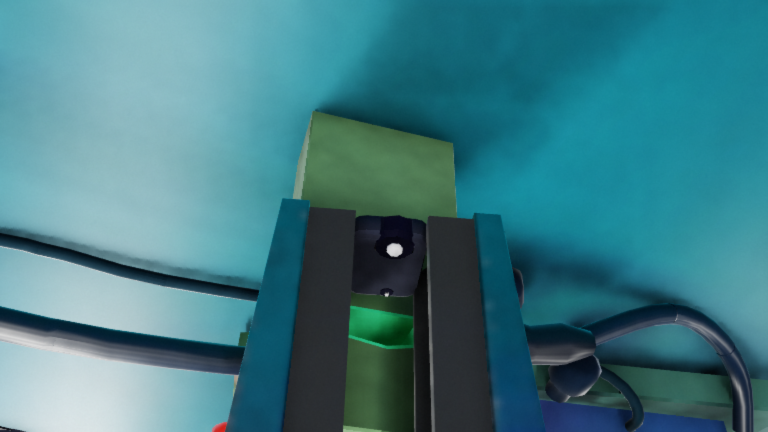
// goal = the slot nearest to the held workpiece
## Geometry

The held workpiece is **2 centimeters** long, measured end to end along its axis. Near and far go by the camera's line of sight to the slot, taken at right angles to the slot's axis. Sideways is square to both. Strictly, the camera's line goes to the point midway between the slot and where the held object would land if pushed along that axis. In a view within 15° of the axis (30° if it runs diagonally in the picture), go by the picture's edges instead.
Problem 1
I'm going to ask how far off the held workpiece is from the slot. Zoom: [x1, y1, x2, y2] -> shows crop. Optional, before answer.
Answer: [270, 190, 470, 390]
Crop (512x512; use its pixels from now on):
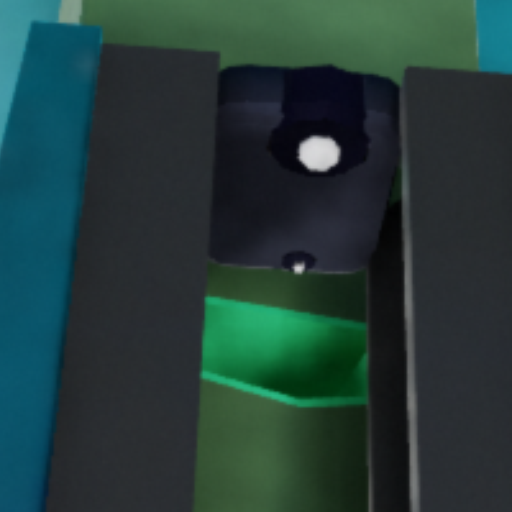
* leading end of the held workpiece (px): (283,253)
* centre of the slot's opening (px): (283,355)
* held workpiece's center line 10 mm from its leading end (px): (297,172)
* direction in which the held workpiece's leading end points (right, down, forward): [-0.10, 0.63, 0.77]
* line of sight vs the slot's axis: 32.3 deg
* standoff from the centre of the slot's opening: 5.4 mm
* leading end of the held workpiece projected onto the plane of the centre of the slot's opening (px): (262,290)
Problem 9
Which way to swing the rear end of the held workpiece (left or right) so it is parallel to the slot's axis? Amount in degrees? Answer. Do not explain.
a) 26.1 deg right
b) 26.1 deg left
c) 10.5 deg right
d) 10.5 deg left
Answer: c
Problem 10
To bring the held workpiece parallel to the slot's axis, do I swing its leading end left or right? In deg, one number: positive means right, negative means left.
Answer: -10.5
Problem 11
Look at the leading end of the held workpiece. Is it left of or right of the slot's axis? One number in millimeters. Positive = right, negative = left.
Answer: -3.8
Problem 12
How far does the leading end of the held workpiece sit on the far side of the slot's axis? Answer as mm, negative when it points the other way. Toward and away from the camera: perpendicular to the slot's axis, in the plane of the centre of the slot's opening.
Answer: 4.0
